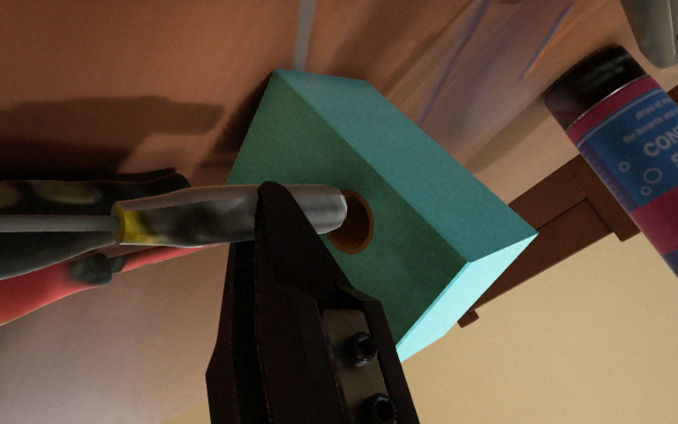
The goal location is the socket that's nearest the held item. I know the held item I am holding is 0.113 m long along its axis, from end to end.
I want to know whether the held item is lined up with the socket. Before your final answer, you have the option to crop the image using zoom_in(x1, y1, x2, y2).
zoom_in(190, 80, 420, 310)
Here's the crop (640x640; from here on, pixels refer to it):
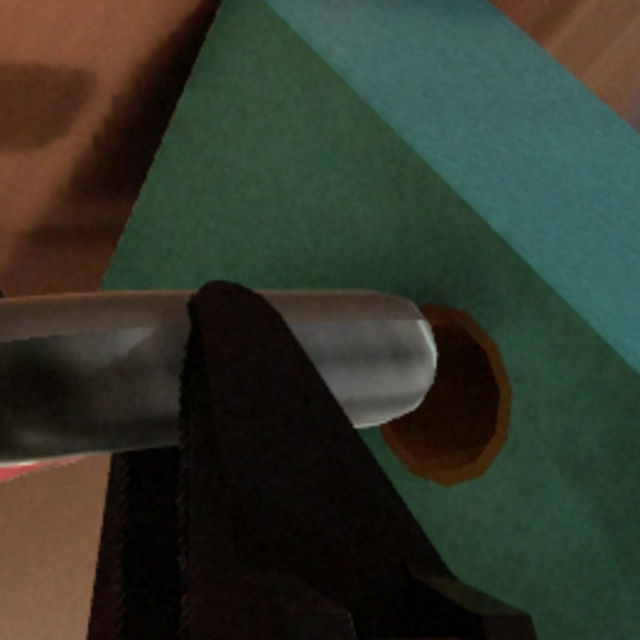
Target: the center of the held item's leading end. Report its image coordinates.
[404, 355]
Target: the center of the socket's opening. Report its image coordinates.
[438, 395]
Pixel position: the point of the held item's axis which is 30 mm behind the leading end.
[134, 368]
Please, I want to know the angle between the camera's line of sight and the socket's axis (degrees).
41 degrees
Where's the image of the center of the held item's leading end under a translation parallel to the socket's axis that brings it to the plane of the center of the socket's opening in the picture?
[437, 350]
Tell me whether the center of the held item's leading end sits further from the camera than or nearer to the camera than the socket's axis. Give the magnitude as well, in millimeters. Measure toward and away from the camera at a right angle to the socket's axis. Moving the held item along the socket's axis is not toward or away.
Nearer, 1 mm
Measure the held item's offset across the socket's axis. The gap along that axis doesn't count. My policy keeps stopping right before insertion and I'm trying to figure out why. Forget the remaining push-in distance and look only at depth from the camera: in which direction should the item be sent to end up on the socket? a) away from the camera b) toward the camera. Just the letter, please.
a
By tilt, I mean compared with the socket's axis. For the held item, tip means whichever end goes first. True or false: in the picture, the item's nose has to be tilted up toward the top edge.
True
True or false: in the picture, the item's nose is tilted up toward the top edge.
False
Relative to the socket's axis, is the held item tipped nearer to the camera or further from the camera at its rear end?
Further
